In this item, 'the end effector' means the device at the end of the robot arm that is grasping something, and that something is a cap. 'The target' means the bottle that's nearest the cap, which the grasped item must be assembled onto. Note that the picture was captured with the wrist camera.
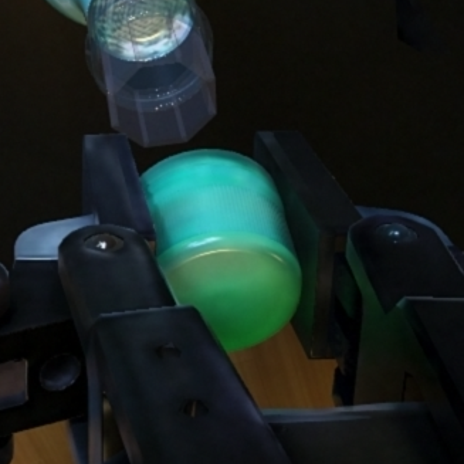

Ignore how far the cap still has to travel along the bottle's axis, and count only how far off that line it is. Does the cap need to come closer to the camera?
Yes.
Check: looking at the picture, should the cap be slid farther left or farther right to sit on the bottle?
Farther left
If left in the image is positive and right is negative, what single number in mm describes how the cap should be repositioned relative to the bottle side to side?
+1.8 mm
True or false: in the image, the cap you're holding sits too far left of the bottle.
False
